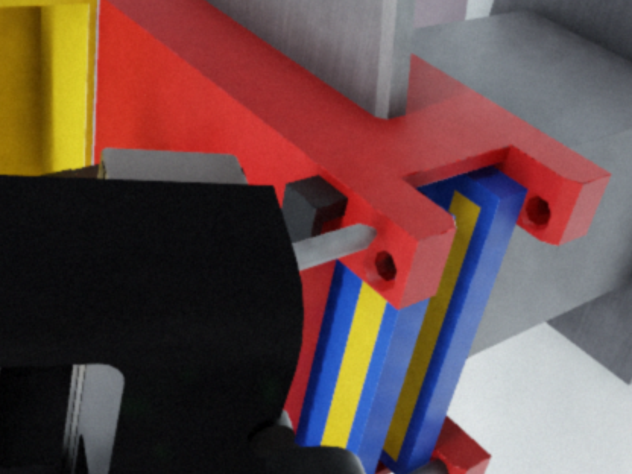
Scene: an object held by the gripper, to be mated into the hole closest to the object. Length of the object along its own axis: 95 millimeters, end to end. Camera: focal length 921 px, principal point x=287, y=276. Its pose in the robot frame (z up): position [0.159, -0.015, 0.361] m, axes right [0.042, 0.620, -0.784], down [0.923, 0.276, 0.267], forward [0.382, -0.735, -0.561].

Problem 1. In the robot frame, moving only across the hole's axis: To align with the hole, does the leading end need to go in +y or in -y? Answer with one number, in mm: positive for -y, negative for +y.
-0.3

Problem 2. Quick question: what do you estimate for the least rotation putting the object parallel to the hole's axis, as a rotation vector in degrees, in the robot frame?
[4, 2, 0]

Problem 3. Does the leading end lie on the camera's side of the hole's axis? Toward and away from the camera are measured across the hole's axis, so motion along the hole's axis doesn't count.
yes

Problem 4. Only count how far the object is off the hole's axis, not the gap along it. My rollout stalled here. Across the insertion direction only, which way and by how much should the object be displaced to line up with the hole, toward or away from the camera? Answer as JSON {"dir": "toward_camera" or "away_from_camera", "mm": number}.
{"dir": "away_from_camera", "mm": 4.2}

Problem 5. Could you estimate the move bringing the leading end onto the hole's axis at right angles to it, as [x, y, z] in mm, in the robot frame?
[9.5, 0.3, 0.0]

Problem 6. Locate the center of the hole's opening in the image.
x=379, y=268

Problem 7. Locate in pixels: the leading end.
x=374, y=232

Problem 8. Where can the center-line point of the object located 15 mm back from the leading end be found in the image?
x=328, y=246

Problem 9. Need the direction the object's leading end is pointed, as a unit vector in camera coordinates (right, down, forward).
[0.75, -0.25, 0.62]

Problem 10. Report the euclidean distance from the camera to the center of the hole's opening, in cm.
22.2 cm

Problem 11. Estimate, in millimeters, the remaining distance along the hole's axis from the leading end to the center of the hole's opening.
1.4 mm

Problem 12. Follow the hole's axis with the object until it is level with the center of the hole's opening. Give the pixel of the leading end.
x=378, y=230
